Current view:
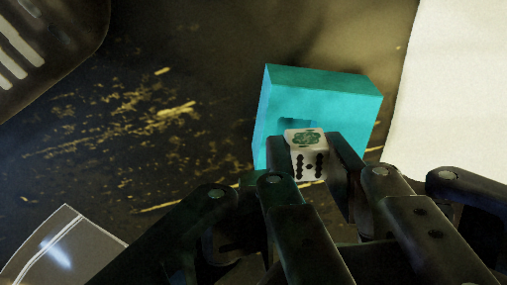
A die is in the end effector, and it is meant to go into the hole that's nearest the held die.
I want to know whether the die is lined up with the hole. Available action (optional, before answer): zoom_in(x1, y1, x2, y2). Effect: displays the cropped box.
zoom_in(240, 80, 360, 200)
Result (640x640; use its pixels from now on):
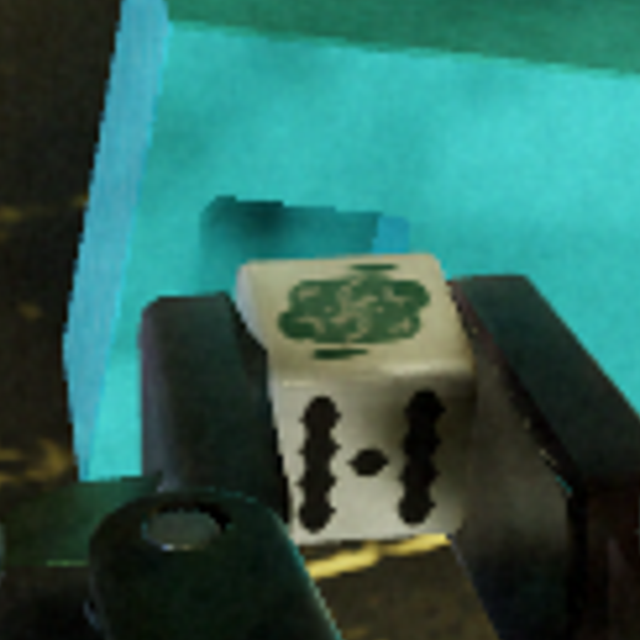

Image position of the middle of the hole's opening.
[290, 299]

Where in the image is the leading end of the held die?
[330, 335]

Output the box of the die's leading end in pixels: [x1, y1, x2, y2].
[227, 244, 439, 422]

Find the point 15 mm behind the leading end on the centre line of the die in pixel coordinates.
[368, 451]

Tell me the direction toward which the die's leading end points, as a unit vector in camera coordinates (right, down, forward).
[-0.09, -0.56, 0.82]

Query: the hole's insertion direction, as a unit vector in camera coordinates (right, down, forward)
[-0.07, -0.52, 0.85]

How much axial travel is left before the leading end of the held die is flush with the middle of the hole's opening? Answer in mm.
11.1 mm

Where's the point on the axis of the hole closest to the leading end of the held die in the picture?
[311, 370]

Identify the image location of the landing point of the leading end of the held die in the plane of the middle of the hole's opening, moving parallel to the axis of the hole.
[308, 266]

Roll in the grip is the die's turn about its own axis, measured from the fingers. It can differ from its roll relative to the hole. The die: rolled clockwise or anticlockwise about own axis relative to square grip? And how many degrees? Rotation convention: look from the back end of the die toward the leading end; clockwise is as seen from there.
clockwise, 1°

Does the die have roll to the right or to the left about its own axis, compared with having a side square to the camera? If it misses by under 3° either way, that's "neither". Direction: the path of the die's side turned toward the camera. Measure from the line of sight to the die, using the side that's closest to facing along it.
right

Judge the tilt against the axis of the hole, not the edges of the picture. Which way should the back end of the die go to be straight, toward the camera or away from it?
Toward the camera, by 3°.

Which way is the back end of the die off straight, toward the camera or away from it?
Away from the camera, by 3°.

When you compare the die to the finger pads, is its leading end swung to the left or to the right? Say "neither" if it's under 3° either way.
neither

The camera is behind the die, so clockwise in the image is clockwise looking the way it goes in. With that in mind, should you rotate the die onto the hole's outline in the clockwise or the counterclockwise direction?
Rotate it in the clockwise direction.

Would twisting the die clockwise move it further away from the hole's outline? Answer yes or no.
No

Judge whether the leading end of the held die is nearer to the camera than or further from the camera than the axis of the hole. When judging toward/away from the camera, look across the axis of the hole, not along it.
nearer

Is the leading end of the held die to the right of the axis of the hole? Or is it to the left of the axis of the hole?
right
